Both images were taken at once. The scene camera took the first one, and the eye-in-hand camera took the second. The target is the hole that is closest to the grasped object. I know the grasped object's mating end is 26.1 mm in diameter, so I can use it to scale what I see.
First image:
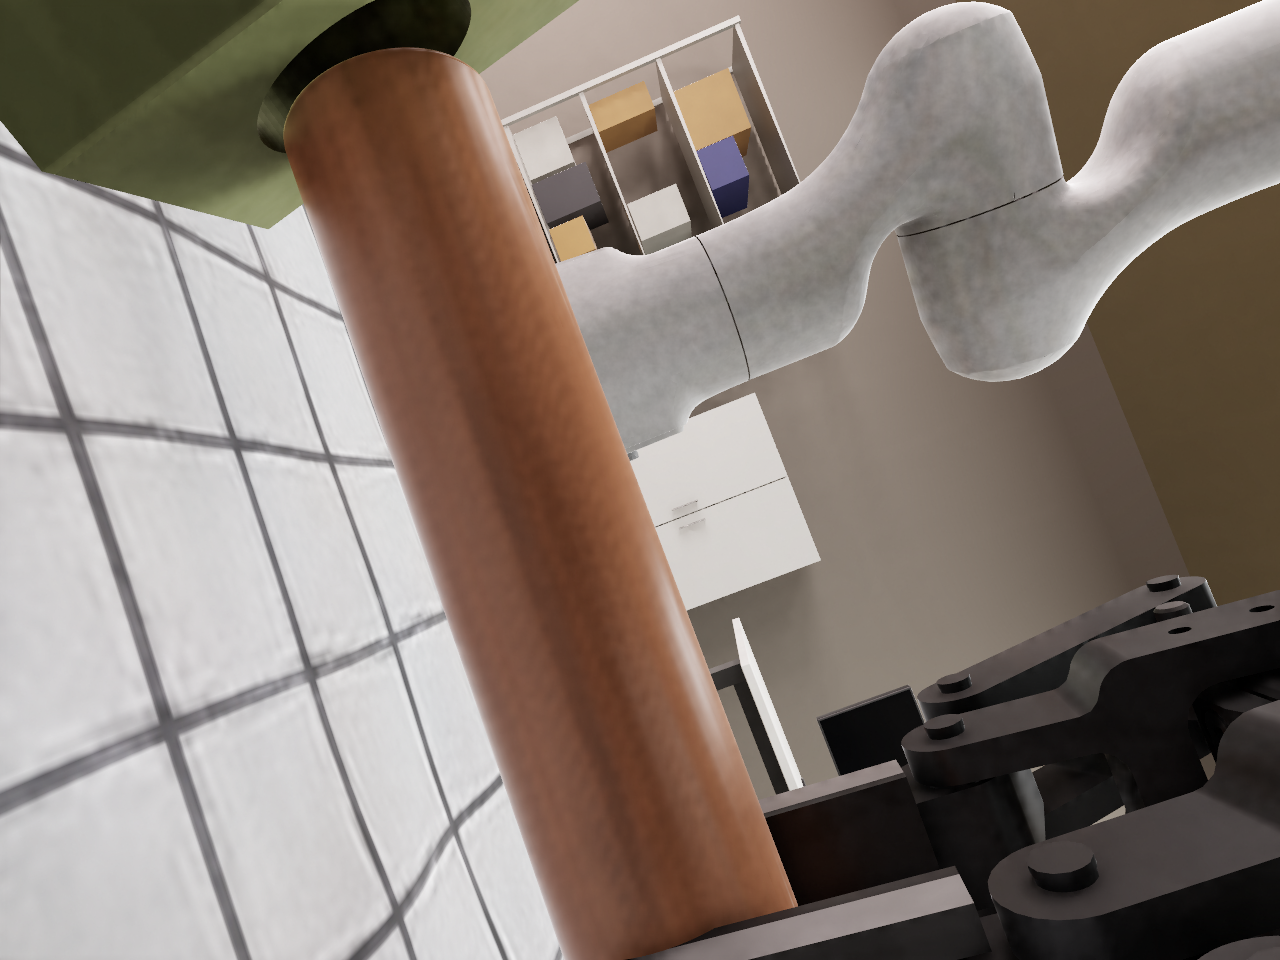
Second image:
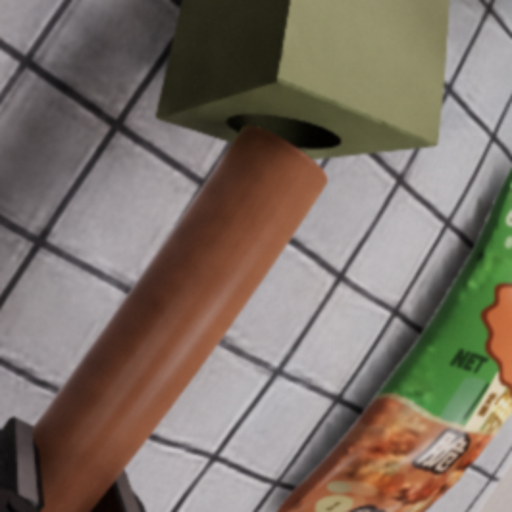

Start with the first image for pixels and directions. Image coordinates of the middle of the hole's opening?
[369, 76]
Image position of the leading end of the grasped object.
[390, 120]
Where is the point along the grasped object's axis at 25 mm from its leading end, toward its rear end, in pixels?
[455, 301]
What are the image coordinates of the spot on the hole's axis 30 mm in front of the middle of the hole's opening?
[517, 290]
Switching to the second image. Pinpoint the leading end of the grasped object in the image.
[287, 152]
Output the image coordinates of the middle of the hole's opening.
[283, 132]
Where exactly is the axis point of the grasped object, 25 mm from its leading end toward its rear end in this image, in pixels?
[232, 233]
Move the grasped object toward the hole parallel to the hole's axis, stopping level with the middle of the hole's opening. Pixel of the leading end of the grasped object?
[290, 136]
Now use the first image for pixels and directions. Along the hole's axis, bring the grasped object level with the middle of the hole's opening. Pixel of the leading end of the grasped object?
[368, 89]
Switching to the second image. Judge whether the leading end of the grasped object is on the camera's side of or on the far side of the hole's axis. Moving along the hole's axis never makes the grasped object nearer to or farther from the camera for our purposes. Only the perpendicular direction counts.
Far side
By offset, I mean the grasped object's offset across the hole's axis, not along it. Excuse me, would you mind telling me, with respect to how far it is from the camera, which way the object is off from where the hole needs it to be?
Too far from the camera
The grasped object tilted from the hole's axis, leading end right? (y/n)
Yes
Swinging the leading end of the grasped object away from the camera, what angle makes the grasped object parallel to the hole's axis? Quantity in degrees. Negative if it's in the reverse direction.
0
